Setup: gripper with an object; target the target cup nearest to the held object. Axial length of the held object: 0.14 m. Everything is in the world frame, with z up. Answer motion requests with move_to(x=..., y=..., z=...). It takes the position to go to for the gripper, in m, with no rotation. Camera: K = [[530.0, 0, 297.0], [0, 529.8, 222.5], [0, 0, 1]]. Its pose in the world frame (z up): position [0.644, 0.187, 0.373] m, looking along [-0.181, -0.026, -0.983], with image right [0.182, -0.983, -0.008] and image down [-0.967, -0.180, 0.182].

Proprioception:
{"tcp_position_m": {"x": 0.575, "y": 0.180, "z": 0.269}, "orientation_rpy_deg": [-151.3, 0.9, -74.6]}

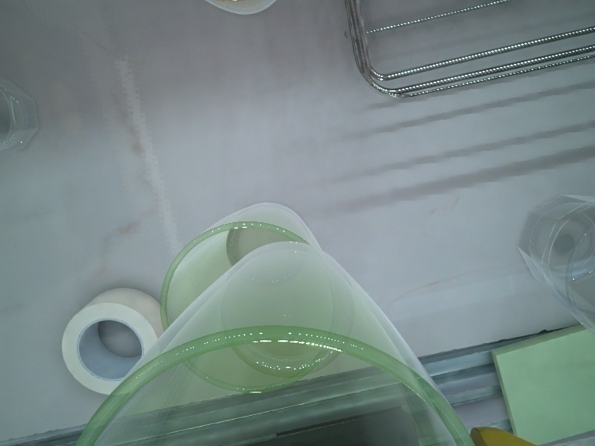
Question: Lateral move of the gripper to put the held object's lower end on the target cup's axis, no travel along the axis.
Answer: move_to(x=0.568, y=0.197, z=0.269)
